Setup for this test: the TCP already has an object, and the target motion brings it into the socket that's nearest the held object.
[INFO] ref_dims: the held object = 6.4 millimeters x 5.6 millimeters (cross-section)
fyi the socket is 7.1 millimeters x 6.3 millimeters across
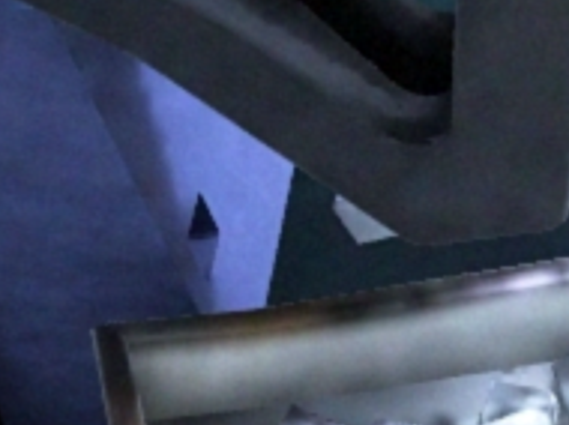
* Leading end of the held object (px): [352, 201]
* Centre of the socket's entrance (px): [203, 237]
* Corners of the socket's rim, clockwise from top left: [199, 189], [220, 233], [208, 285], [186, 240]
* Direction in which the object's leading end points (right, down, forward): [-0.79, 0.21, 0.58]
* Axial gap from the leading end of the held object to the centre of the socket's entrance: 17 mm
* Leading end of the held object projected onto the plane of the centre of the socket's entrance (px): [180, 223]
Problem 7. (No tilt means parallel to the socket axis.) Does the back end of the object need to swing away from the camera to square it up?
Yes
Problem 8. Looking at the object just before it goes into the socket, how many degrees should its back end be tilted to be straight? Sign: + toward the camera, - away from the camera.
-11°
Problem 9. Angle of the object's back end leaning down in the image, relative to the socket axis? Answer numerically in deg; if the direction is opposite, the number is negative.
-6
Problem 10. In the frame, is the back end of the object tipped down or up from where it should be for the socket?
up
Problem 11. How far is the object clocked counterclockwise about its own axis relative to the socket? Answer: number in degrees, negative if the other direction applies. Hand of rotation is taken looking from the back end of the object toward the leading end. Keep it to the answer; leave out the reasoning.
0
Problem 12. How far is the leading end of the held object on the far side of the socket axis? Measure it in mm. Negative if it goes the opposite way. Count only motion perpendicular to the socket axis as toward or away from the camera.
-6
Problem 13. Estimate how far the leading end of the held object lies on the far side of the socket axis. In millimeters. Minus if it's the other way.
-6
